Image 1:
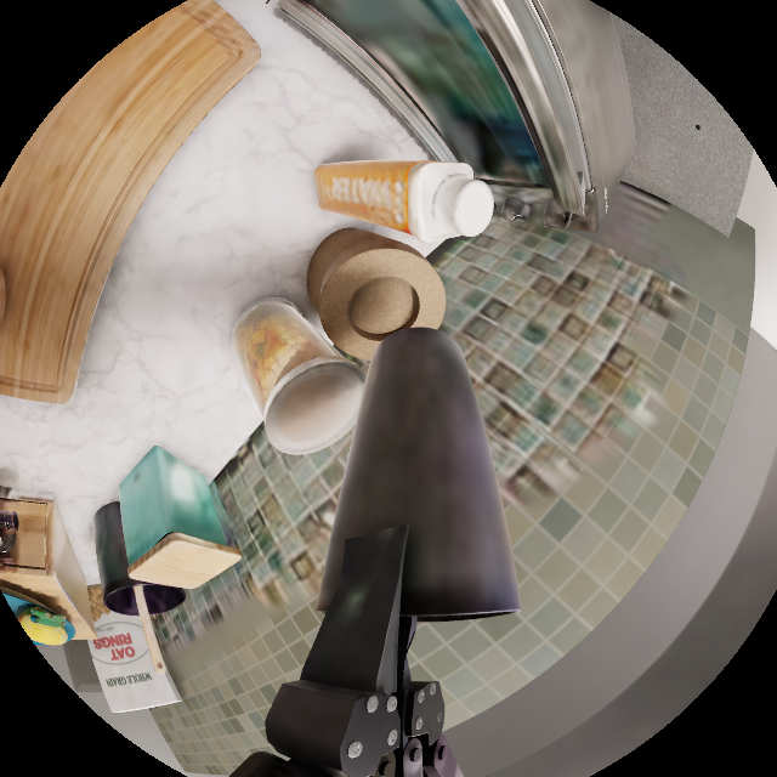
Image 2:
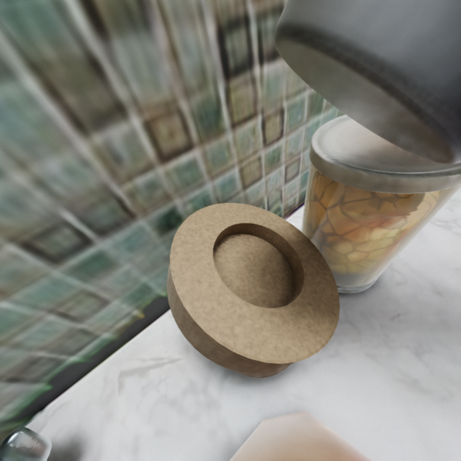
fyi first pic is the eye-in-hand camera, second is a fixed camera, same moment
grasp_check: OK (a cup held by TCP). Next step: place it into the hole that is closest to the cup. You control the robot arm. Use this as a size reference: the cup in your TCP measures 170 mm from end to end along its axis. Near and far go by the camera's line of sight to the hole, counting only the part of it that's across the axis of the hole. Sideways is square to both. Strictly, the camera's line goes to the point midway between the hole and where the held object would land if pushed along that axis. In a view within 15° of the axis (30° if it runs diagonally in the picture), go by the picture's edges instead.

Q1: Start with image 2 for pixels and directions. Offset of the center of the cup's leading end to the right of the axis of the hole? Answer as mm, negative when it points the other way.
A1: -4.4
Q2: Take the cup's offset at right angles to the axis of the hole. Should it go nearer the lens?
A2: No
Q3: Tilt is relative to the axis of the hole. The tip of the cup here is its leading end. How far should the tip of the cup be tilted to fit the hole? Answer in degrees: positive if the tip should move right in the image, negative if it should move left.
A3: +8°
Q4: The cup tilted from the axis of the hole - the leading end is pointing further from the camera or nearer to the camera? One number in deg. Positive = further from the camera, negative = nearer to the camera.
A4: -8
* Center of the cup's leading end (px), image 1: [417, 365]
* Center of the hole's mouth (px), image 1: [384, 310]
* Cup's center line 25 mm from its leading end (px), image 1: [417, 388]
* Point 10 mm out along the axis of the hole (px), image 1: [385, 315]
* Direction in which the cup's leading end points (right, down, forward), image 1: [0.05, -0.70, 0.71]
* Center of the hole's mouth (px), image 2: [260, 257]
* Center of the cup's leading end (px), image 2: [353, 105]
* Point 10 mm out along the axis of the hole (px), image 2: [265, 250]
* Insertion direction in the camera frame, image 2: [-0.29, 0.67, 0.68]
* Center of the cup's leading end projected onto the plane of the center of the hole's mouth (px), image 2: [248, 264]
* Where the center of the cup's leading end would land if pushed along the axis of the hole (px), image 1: [395, 303]
